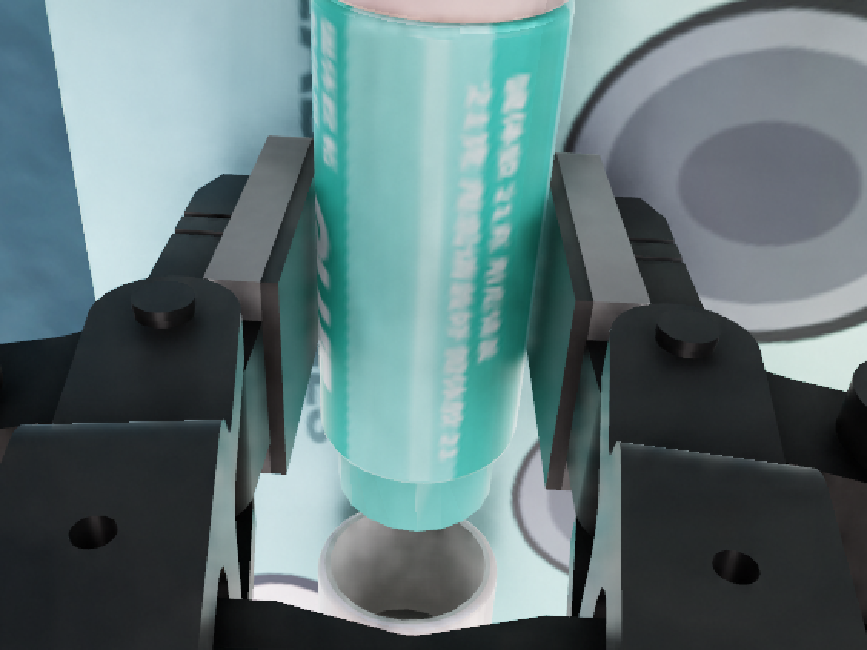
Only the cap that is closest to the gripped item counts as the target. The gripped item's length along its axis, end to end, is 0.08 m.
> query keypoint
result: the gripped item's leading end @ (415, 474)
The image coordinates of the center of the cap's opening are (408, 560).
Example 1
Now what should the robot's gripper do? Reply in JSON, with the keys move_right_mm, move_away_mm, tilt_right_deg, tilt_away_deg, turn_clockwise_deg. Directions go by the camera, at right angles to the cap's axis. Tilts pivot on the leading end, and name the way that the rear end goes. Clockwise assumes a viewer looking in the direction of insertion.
{"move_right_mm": -0.5, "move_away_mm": -2.4, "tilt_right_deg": -1, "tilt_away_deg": 4, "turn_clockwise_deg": 0}
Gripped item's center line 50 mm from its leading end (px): (434, 134)
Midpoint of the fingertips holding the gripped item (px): (428, 244)
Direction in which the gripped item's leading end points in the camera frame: [-0.05, 0.78, 0.62]
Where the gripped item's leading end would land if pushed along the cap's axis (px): (412, 548)
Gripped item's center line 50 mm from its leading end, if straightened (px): (431, 120)
